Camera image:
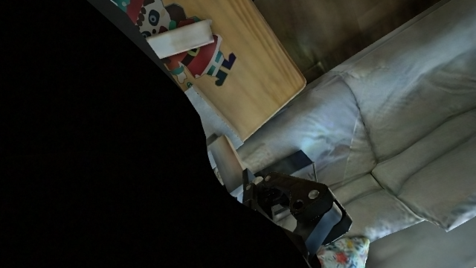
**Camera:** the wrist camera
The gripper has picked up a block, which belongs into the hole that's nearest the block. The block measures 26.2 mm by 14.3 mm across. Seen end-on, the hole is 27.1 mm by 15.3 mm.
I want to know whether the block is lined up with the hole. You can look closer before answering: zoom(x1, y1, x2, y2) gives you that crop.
zoom(160, 110, 260, 210)
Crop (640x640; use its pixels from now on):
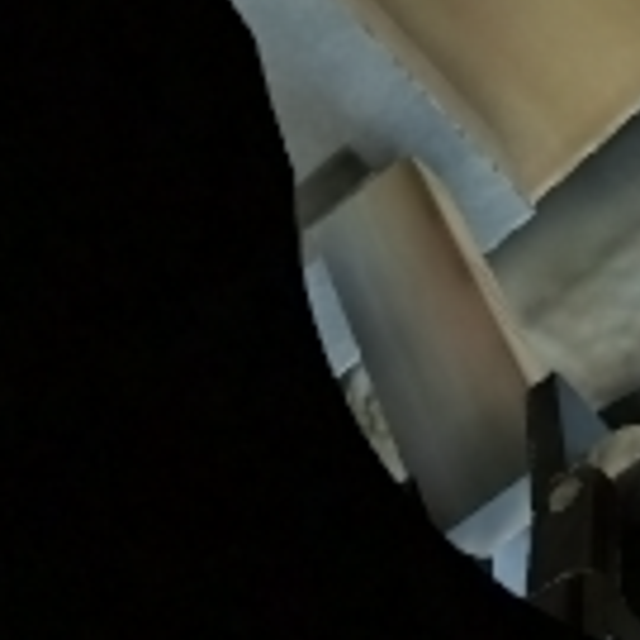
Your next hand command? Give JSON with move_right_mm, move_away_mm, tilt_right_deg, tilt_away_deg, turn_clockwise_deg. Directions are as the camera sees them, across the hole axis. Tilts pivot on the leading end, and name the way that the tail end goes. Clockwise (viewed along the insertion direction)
{"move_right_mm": -11.6, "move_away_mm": 1.5, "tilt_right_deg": -14, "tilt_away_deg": -21, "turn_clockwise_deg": -2}
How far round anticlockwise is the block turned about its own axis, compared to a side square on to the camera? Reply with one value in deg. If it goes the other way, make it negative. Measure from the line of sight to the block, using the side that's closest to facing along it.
19.1
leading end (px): (378, 206)
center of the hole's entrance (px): (323, 209)
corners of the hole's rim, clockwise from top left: (250, 225), (346, 142), (395, 192), (300, 273)
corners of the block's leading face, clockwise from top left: (309, 228), (408, 150), (446, 184), (350, 259)
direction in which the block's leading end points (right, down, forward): [-0.37, -0.62, 0.69]
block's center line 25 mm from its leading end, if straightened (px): (385, 258)
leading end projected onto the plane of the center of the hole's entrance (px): (377, 198)
